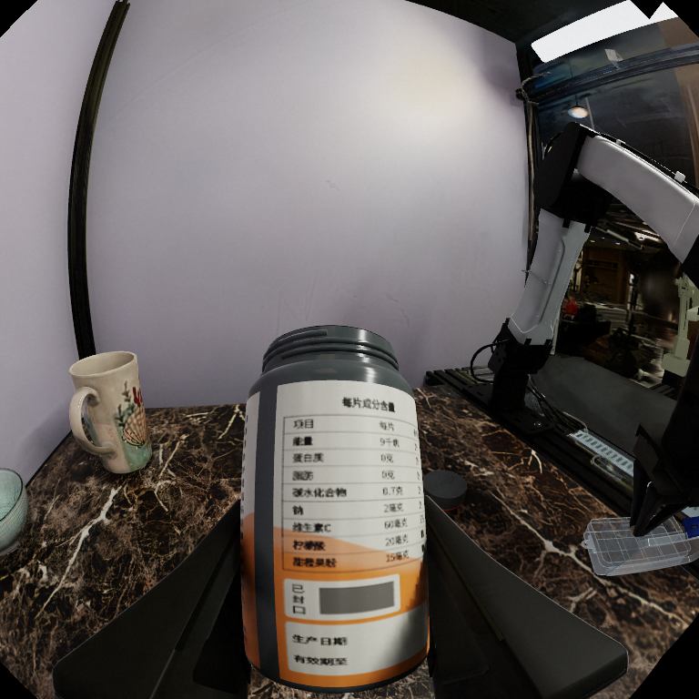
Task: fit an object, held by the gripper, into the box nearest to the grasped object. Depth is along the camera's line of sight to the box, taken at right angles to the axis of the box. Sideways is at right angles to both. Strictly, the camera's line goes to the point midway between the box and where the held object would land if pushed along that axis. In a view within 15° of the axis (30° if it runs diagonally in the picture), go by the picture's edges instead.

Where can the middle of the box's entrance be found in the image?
(638, 526)
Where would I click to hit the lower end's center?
(633, 531)
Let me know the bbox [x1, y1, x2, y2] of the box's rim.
[625, 516, 651, 536]
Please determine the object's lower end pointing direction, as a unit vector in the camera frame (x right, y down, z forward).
[-0.01, 0.95, 0.30]
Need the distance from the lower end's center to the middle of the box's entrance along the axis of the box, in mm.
0.7 mm
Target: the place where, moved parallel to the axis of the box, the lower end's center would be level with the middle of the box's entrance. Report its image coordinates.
(633, 531)
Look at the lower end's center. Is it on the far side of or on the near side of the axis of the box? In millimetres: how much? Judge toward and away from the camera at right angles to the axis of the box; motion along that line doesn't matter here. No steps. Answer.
Near side, 13.2 mm
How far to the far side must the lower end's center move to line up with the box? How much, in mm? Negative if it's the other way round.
13.2
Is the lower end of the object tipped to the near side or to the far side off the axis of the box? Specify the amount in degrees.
Far side, 1°
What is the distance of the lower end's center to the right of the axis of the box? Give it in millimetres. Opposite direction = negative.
-1.7
